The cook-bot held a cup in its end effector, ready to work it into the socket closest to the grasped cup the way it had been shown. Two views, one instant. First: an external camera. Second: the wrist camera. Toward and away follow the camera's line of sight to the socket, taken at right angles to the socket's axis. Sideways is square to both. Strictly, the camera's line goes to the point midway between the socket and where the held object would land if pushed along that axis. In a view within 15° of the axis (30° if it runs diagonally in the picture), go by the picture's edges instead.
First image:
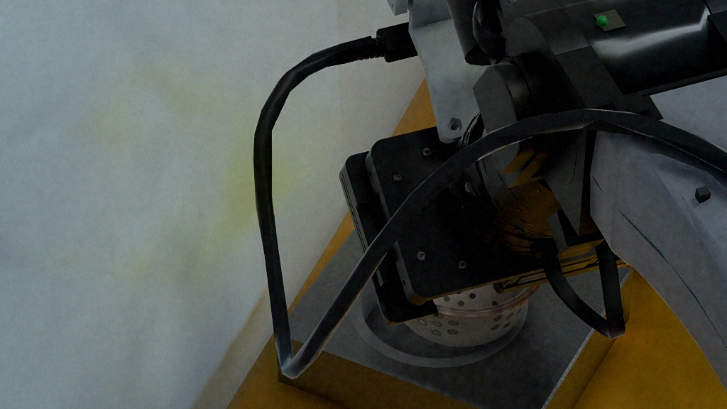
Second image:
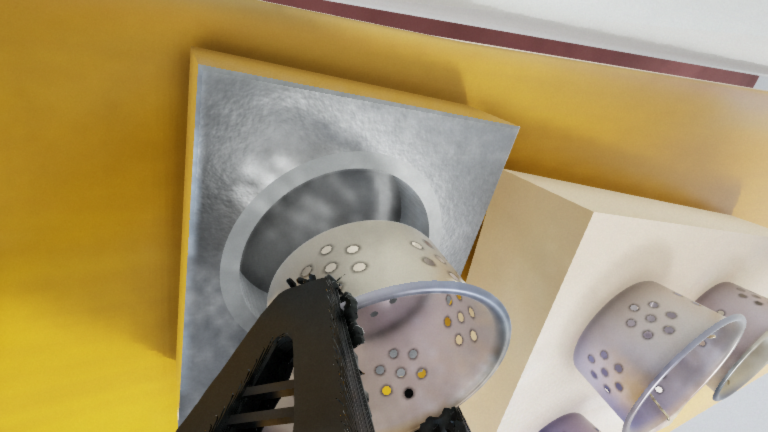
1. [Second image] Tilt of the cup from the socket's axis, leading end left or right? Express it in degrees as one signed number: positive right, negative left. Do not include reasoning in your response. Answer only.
+10

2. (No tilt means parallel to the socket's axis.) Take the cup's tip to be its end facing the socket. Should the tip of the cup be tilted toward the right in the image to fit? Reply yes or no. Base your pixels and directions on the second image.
no

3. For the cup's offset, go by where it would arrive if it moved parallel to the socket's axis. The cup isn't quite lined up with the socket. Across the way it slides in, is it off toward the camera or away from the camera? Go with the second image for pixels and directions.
away

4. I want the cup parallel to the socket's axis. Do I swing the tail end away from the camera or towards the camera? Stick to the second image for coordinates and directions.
towards

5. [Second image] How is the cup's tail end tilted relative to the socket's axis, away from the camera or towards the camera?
away
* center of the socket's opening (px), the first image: [438, 301]
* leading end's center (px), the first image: [458, 291]
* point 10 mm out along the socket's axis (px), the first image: [438, 285]
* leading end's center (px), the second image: [357, 287]
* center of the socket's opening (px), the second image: [344, 261]
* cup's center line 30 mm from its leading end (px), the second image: [383, 363]
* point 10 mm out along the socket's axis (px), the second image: [355, 278]
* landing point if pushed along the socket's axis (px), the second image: [351, 278]
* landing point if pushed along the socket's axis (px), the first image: [457, 300]

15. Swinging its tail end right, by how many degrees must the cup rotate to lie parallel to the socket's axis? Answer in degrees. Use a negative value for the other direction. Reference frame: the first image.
-4

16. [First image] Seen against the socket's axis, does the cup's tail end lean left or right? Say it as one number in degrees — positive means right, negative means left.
+4
